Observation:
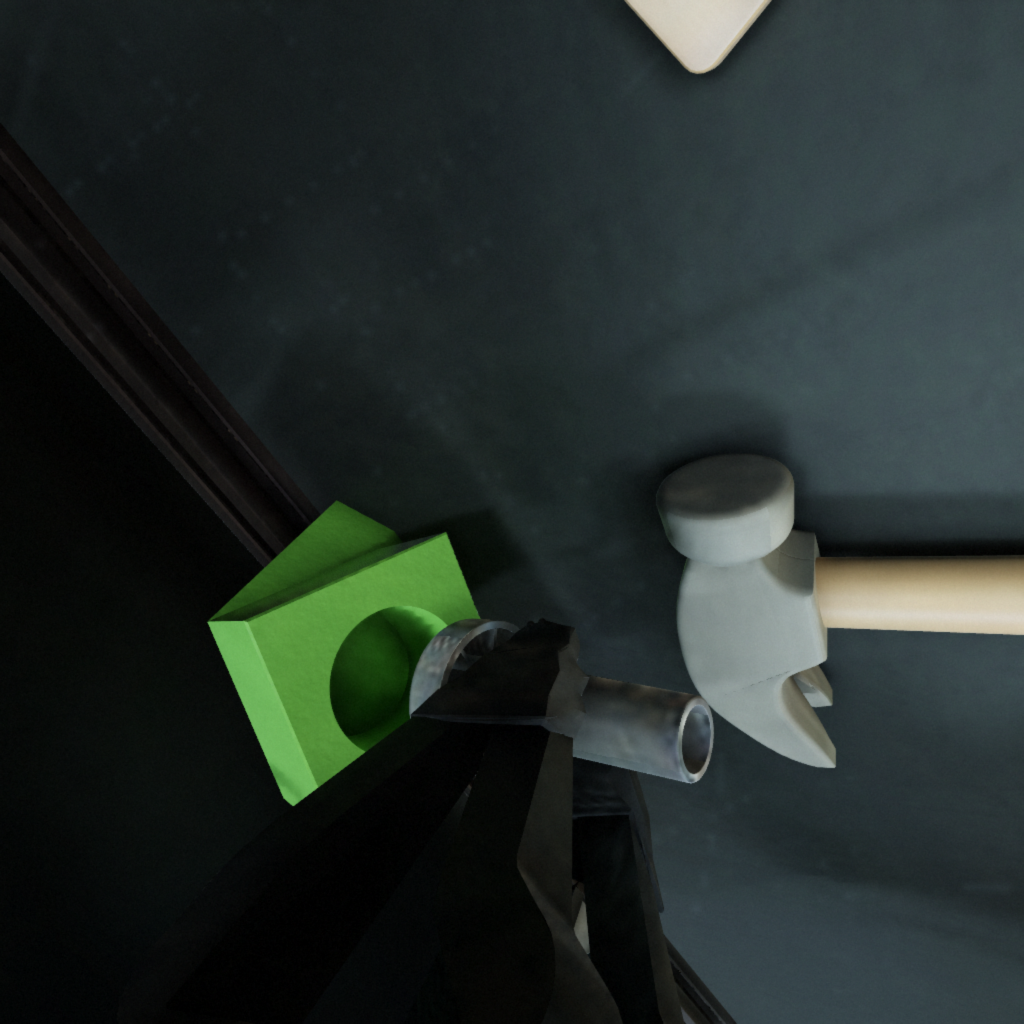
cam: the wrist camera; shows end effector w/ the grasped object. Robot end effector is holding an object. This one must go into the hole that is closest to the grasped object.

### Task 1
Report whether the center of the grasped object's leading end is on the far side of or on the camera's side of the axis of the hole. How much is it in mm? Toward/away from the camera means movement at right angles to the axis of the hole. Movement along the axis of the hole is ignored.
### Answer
8.1 mm to the far side
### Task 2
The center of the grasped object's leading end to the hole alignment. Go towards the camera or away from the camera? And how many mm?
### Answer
8.1 mm towards
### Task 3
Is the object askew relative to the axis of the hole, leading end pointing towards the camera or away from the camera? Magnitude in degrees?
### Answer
15° towards
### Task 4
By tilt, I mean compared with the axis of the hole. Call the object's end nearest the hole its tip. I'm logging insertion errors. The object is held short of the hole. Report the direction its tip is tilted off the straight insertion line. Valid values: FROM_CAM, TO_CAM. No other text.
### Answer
TO_CAM
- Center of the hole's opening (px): (402, 680)
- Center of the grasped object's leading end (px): (461, 690)
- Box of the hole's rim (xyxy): [329, 606, 465, 757]
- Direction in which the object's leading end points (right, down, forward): [-0.75, 0.04, 0.66]
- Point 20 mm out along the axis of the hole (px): (442, 686)
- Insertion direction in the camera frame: [-0.56, 0.15, 0.81]
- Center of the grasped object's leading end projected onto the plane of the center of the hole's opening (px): (432, 685)
